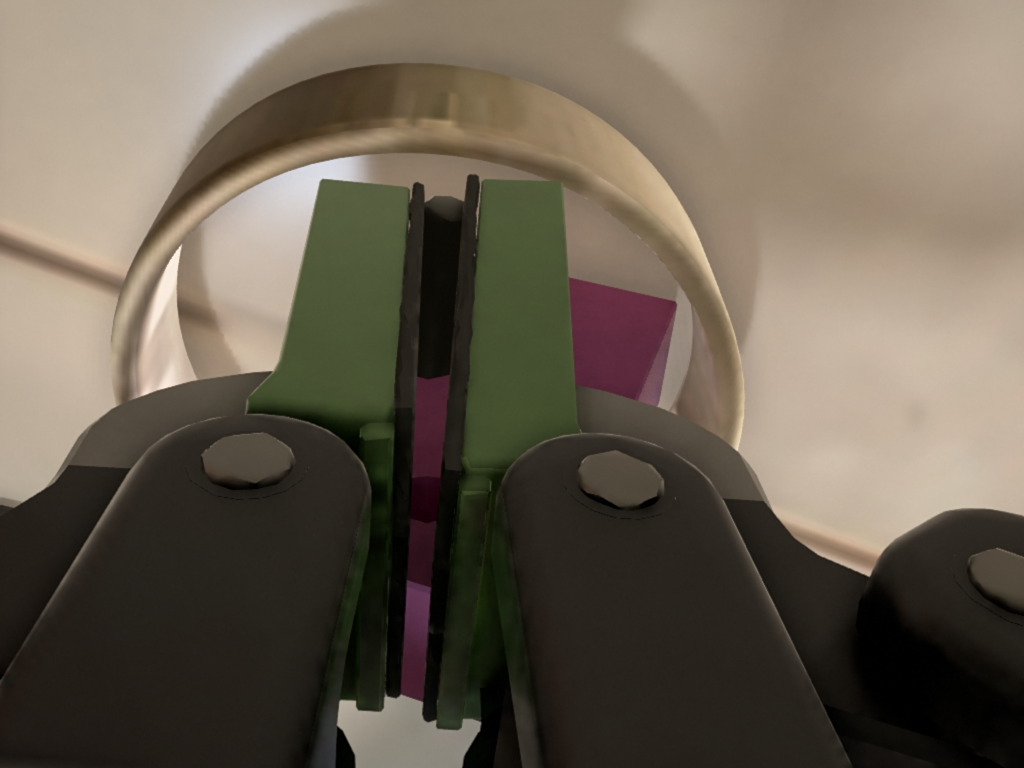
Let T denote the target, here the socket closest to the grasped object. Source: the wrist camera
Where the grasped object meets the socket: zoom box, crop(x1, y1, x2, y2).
crop(180, 120, 750, 690)
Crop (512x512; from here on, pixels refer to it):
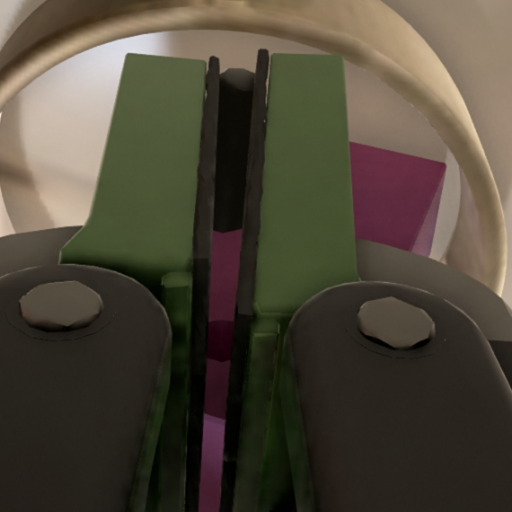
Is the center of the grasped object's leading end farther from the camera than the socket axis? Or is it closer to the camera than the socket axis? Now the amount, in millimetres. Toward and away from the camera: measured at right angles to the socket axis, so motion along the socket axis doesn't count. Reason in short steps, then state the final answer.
Leading end at [222, 218], socket at [221, 338]
Gap along the axis ≈ 13.6 mm
Pushed straight in, it lands at [221, 315]
Its miss has a component of 23.4 px farther from the camera
Scale that way ≈ 5.95 px/mm
Offset = 23.4 / 5.95 = 3.9 mm
Answer: 3.9 mm farther
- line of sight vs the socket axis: 47 degrees
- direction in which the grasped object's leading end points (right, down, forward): [-0.17, 0.80, 0.58]
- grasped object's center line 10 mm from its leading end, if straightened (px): [223, 136]
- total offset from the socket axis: 3.9 mm
